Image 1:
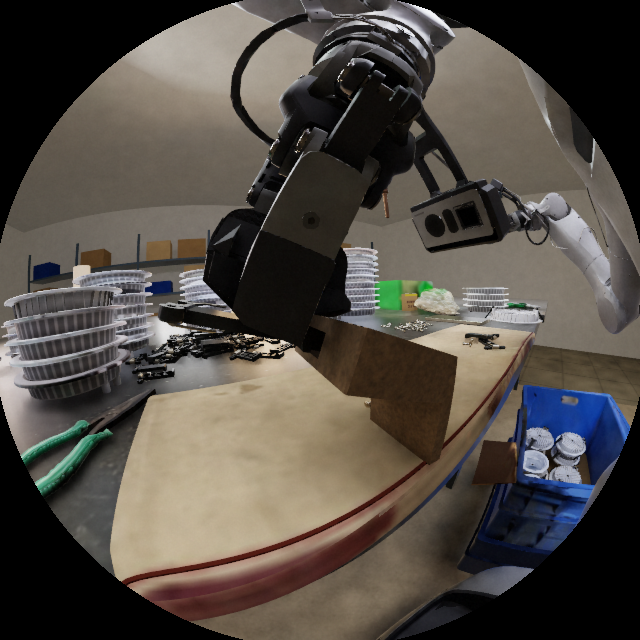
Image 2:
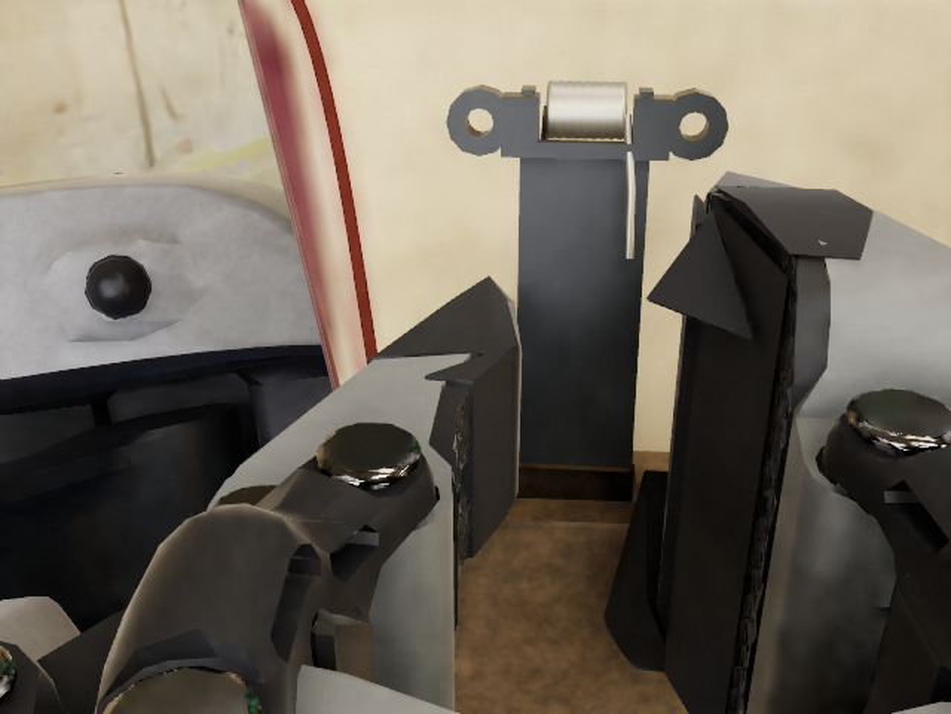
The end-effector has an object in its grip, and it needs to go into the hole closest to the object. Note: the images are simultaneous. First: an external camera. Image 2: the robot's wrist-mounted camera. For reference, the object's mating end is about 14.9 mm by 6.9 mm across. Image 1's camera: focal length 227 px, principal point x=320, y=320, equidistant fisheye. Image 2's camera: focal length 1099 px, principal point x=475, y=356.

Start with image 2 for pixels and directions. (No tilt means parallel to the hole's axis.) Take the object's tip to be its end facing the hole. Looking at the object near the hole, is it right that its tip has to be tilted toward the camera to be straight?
No
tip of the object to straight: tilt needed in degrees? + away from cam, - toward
+5°
